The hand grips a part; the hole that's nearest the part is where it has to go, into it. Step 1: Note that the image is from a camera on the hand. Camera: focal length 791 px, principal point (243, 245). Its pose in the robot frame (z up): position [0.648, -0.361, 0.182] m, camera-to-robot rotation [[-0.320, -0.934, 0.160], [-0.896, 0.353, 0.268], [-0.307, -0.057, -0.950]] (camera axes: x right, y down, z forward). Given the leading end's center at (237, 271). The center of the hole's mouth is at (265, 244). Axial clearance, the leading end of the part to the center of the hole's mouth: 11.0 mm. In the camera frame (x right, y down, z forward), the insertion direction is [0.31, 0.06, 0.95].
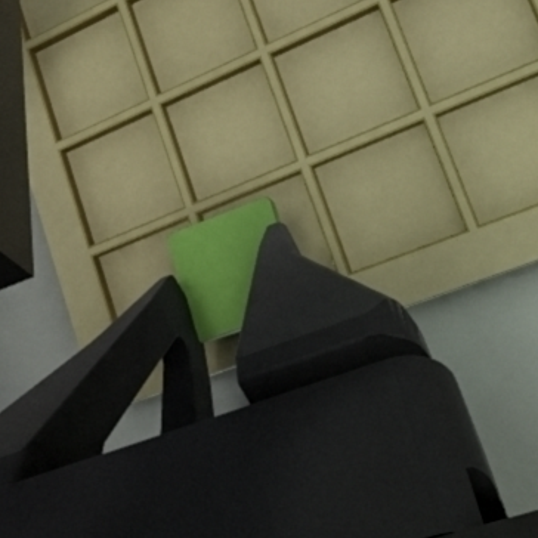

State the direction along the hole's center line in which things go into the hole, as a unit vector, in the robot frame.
[0.00, 0.00, -1.00]

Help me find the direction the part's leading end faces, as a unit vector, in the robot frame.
[-0.10, 0.00, -0.99]

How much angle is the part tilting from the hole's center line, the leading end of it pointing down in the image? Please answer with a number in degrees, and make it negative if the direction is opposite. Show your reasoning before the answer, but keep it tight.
Leading end at (237, 271)
10 mm back along its center line: (221, 265)
If it were straight, that would be at (222, 270)
The difference has a component of 4.5 px up in the image
At about 4.88 px/mm, that's 4.5 / 4.88 = 0.9 mm
Its tail end leans asin(0.9 / 10) = 5° that way, so its leading end points down in the image
Answer: 5

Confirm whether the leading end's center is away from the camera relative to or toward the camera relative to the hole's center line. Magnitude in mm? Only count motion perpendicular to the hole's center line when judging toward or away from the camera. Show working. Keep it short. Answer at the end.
Leading end at (237, 271), hole at (265, 244)
Gap along the axis ≈ 11.0 mm
Pushed straight in, it lands at (252, 272)
Its miss has a component of 8.4 px away from the camera
Scale that way ≈ 4.16 px/mm
Offset = 8.4 / 4.16 = 2.0 mm
Answer: 2.0 mm away

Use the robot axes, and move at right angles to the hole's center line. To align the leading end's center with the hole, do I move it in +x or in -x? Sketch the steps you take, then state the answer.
Move down in the image ≈ -6.9 mm, along [-0.88, 0.47, 0.00]
Move away from the camera ≈ -2.0 mm, along [0.47, 0.88, 0.00]
x: -6.9 × -0.88 + -2.0 × 0.47 = 5.1 mm
Answer: +x

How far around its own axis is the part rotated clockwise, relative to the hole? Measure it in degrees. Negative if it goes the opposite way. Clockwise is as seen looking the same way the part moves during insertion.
1

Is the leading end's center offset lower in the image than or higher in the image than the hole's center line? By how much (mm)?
6.9 mm lower

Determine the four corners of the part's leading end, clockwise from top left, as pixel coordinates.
(172, 237), (274, 198), (307, 308), (201, 344)

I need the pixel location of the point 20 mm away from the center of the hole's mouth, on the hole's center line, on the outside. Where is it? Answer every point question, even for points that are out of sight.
(238, 238)
